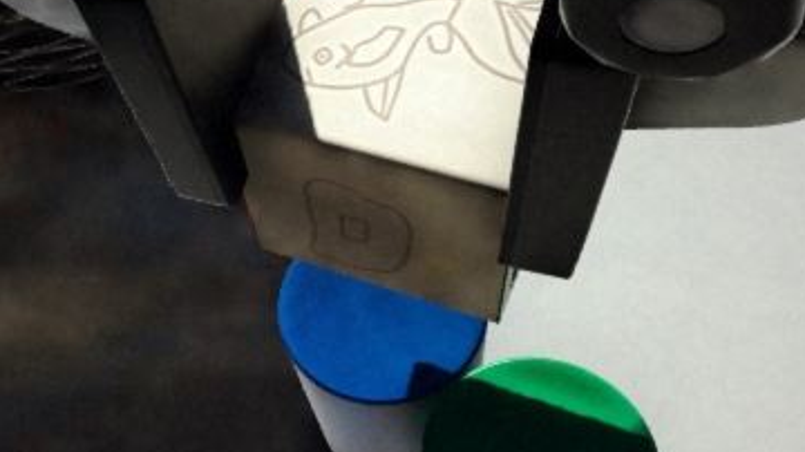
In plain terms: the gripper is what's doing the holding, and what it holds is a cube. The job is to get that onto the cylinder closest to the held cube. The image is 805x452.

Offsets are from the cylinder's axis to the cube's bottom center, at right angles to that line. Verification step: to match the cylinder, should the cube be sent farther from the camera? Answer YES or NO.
NO

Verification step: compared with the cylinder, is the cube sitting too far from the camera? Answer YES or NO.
YES

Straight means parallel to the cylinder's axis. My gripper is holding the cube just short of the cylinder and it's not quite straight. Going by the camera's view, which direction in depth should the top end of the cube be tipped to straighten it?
Toward the camera

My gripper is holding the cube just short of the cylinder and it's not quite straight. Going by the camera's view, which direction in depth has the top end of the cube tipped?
Away from the camera

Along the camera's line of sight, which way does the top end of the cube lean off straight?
Away from the camera

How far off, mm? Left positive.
-6.7 mm

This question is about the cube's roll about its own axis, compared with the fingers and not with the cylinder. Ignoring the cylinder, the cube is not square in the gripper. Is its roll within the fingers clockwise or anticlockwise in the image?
Clockwise

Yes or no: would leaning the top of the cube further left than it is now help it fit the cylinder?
yes

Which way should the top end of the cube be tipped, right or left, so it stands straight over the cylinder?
It should be tipped left.

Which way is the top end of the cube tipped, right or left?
It's tipped right.
